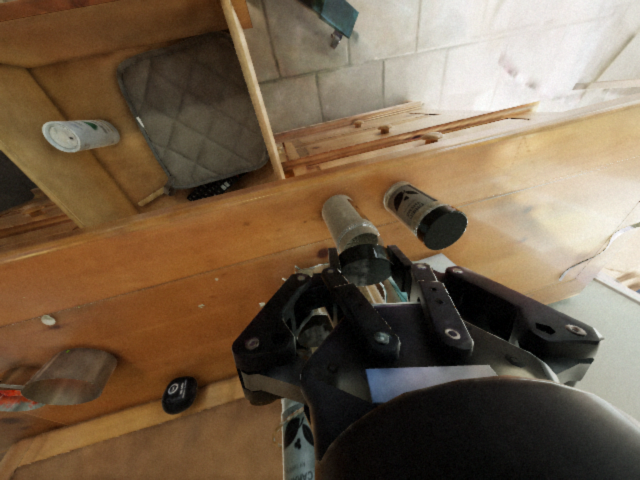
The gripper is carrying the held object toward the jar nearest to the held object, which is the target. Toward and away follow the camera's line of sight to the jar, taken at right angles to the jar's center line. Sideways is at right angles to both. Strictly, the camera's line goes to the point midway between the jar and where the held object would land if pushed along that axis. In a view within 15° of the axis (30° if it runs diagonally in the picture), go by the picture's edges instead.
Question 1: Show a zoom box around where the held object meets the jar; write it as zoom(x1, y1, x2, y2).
zoom(320, 190, 430, 300)
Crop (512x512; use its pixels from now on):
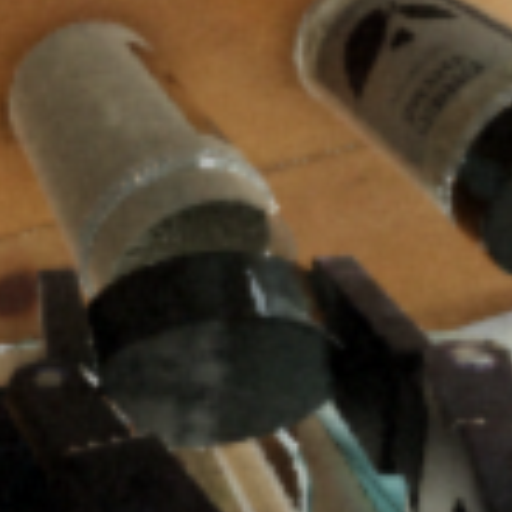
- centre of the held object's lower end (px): (200, 326)
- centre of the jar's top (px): (201, 281)
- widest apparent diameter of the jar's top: 204 px
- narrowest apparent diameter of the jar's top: 147 px
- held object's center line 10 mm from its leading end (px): (210, 376)
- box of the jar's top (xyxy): [104, 195, 296, 358]
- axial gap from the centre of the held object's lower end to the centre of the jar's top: 21 mm
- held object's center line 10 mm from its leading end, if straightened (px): (223, 364)
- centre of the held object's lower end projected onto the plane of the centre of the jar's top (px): (160, 258)

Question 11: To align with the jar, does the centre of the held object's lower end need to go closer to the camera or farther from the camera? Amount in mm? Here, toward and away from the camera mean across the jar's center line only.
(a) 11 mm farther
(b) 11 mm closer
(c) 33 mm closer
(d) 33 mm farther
a

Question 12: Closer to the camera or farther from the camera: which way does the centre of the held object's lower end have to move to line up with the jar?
farther

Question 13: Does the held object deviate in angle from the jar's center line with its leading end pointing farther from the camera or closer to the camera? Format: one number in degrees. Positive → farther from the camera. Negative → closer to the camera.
-10

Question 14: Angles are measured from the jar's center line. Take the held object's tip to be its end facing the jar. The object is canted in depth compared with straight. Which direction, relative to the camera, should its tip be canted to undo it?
Away from the camera

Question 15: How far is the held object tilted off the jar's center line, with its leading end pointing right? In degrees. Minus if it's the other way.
17

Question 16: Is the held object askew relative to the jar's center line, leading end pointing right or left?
right
